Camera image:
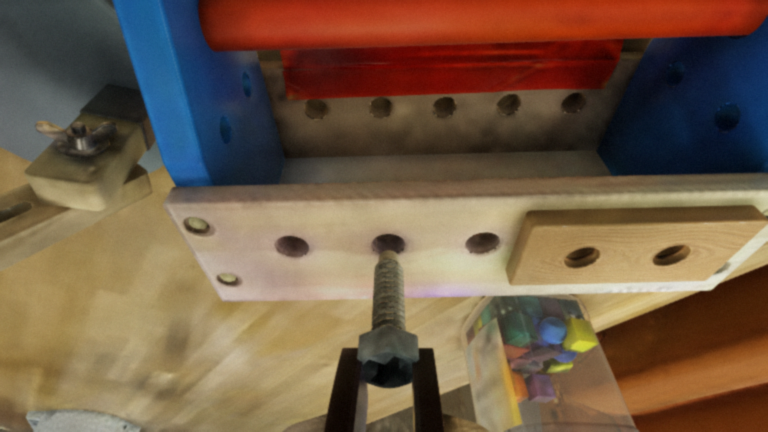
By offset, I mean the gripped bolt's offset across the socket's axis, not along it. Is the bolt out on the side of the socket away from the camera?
No

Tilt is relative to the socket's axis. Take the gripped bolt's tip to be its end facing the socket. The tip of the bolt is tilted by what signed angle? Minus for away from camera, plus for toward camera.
-11°

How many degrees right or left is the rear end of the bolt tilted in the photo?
2° left.

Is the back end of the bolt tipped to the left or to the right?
left

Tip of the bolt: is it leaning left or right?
Right.
